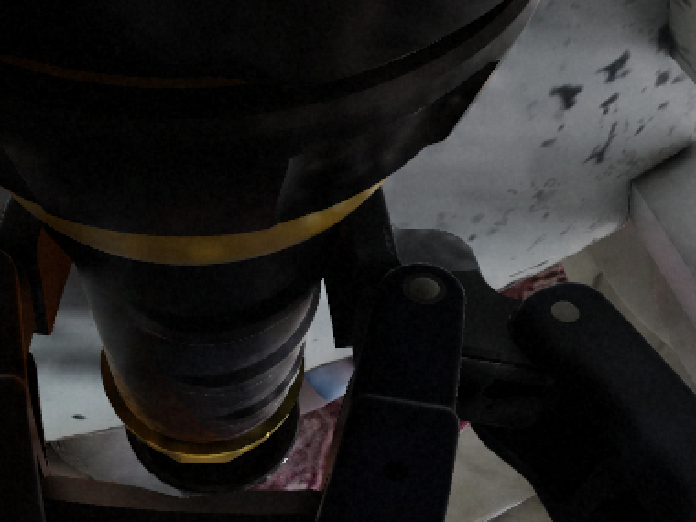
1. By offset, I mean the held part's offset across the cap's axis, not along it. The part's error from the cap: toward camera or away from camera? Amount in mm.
Away from camera, 1.9 mm.
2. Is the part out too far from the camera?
Yes
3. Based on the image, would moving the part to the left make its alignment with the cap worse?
Yes
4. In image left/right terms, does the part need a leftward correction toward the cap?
No
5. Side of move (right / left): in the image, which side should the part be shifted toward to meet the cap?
Right
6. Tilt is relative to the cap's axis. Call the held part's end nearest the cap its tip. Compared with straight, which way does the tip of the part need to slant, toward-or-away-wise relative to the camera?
Toward the camera
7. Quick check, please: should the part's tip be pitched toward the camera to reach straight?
Yes
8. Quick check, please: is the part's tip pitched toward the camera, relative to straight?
No
